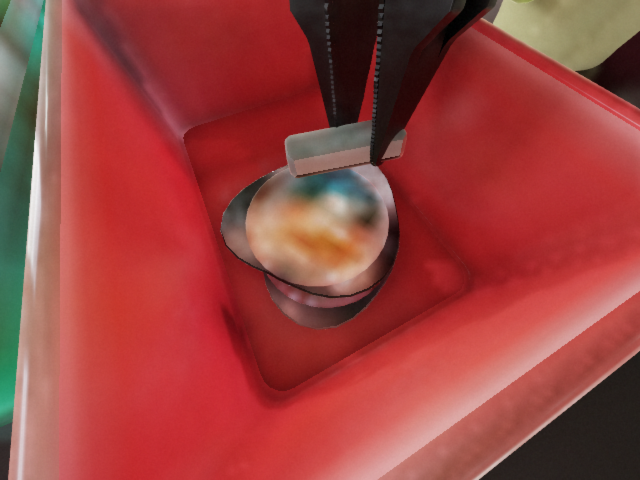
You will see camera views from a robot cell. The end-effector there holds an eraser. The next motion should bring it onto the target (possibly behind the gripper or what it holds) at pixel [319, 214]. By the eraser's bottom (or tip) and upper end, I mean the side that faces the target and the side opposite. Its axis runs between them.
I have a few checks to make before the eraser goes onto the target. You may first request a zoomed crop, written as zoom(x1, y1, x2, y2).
zoom(240, 80, 470, 310)
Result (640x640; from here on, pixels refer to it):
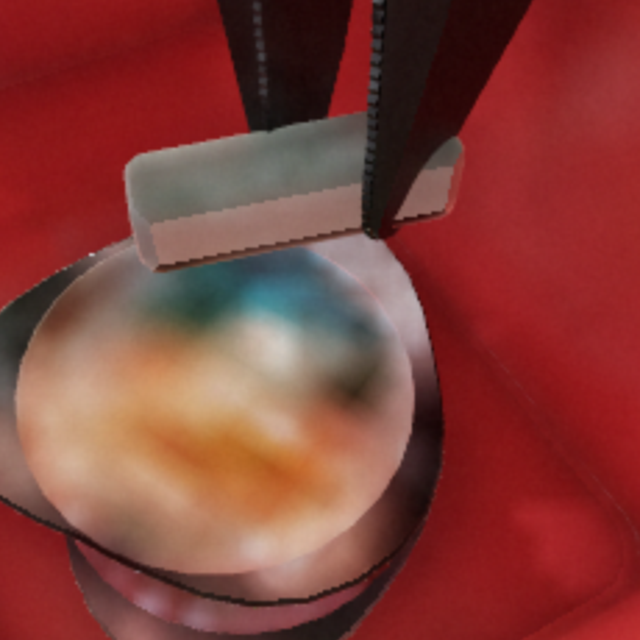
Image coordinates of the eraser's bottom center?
[289, 222]
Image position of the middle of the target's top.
[221, 372]
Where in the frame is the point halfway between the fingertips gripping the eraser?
[332, 226]
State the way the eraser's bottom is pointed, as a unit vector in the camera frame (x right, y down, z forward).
[0.11, 0.60, 0.79]
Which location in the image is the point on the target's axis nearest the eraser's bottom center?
[219, 302]
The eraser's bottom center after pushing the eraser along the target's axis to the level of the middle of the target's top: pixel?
[280, 302]
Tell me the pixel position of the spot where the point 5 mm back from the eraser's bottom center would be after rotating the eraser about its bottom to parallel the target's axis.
[293, 188]
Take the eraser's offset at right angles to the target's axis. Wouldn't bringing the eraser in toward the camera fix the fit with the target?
Yes
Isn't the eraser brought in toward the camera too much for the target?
No
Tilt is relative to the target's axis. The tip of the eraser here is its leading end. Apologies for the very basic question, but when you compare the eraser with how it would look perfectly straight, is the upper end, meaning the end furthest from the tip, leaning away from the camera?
Yes
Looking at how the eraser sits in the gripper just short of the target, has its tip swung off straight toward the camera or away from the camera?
Its tip has swung 12° toward the camera.
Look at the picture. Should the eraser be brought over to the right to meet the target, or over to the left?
left
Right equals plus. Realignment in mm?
-7.5 mm
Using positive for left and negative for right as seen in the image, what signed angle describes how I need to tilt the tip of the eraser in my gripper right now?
6°
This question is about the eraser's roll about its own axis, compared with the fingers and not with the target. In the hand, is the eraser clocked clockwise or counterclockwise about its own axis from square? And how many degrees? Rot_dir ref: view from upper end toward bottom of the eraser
35 degrees clockwise
